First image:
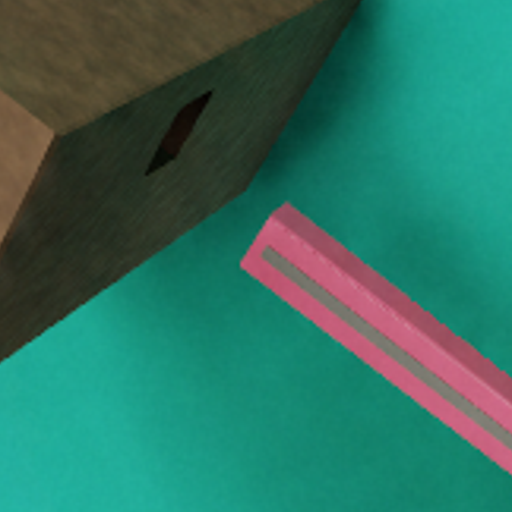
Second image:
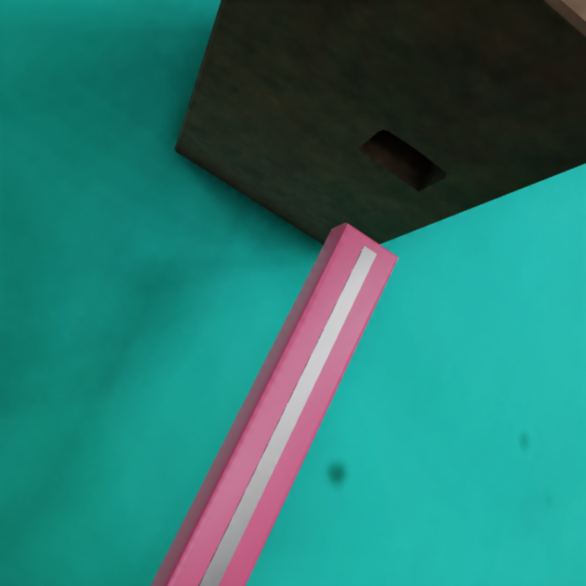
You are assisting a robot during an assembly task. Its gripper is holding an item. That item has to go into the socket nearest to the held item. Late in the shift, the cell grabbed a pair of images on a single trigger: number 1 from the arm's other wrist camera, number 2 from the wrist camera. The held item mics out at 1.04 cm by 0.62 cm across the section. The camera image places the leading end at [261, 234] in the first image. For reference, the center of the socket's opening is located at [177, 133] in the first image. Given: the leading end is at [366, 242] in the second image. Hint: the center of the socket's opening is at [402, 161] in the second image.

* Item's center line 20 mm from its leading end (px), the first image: [371, 318]
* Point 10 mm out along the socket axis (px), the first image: [232, 177]
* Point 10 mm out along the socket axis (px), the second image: [379, 207]
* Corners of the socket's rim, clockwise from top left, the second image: [357, 148], [384, 126], [451, 174], [418, 191]
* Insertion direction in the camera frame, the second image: [0.45, -0.86, 0.25]
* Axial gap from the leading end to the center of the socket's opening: 19 mm
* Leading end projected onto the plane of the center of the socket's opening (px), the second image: [412, 147]
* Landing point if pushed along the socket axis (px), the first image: [156, 150]
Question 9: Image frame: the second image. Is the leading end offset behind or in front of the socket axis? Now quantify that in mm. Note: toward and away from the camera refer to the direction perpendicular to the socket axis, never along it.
In front, 5 mm
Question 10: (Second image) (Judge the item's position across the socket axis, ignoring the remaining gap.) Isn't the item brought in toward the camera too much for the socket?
Yes
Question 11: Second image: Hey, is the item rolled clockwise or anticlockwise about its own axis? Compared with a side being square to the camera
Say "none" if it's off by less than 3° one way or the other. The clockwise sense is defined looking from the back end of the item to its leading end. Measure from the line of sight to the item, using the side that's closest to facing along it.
Clockwise
